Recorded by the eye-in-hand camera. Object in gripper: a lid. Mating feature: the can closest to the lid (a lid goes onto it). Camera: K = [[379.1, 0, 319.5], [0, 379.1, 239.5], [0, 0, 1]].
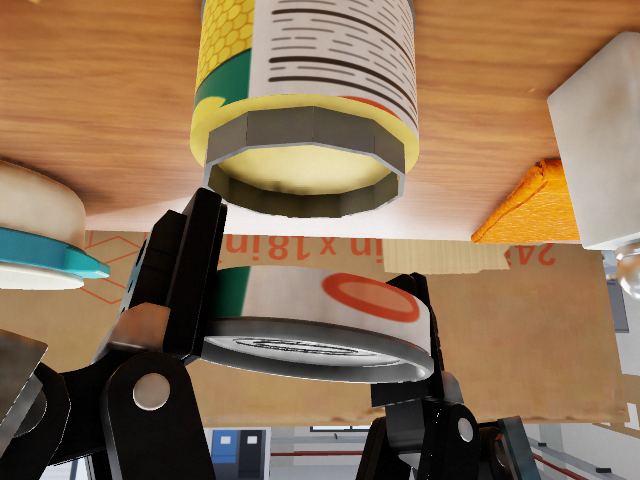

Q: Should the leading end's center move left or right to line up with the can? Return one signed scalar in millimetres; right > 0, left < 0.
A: -2.0
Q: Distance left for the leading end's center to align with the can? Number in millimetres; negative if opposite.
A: 2.0
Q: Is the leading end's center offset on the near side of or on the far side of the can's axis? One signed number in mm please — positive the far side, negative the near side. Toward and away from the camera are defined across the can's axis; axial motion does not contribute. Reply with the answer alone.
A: 4.6
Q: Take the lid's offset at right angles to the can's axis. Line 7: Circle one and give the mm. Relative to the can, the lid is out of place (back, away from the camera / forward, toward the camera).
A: Back, away from the camera, 4.6 mm
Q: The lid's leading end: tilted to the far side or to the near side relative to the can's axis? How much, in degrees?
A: far side, 12 deg
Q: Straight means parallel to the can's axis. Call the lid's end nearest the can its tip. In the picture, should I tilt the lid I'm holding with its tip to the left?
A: Yes
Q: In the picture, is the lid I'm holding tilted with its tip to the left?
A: No
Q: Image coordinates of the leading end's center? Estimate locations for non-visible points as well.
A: (308, 310)
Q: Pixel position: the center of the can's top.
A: (304, 190)
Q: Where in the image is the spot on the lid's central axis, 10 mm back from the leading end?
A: (304, 348)
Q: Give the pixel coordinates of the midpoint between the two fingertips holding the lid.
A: (311, 241)
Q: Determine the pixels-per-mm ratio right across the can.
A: 3.6
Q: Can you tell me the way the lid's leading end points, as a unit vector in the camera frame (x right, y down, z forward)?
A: [0.10, -0.89, 0.44]
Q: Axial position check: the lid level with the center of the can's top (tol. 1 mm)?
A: no
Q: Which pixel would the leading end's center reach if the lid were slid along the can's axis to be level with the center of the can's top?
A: (311, 196)
